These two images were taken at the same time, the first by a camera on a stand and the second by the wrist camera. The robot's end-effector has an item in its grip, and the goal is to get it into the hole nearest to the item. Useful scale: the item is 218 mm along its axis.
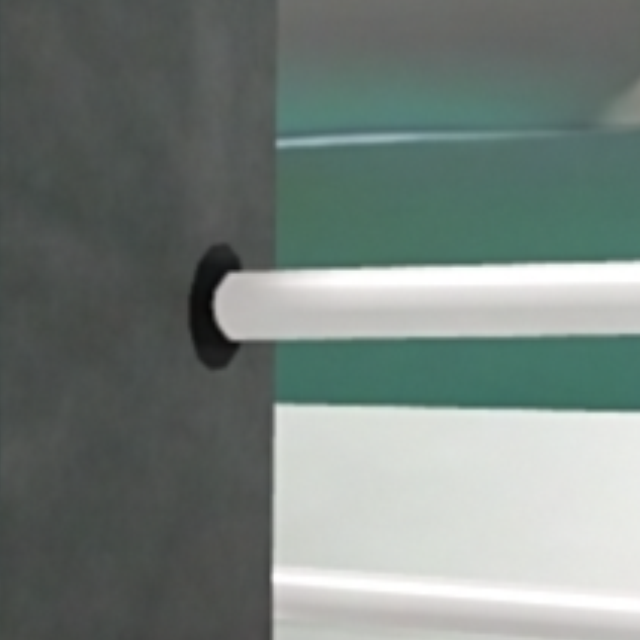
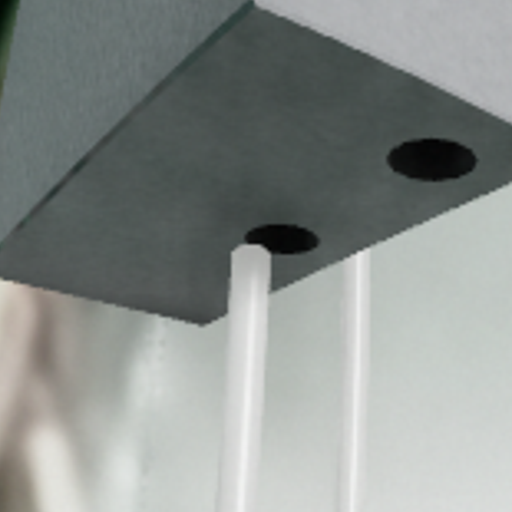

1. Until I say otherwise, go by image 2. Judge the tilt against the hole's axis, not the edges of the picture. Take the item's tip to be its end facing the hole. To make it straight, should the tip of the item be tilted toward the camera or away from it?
The tip should be tilted 4° toward the camera.
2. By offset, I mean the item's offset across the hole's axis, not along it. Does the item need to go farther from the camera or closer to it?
Farther from the camera, by 2.9 mm.
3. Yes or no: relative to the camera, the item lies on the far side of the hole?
No
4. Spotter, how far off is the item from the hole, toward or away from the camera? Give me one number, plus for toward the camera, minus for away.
+2.9 mm
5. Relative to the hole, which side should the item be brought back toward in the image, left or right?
Right
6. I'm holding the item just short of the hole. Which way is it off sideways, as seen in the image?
Left.
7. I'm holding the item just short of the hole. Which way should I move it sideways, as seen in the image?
Right.
